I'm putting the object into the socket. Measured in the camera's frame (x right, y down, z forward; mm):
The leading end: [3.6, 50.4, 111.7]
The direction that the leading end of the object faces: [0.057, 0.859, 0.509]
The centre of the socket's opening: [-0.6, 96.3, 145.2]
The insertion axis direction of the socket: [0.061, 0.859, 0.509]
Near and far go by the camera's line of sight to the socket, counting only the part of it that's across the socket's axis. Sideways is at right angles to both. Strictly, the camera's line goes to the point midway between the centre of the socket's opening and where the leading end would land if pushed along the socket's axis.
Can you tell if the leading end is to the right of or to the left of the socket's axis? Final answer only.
Right
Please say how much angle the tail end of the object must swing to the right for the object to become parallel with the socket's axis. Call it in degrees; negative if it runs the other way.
-0.3
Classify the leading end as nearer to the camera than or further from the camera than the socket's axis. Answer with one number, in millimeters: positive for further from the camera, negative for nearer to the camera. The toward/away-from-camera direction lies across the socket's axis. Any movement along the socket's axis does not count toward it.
-6.1
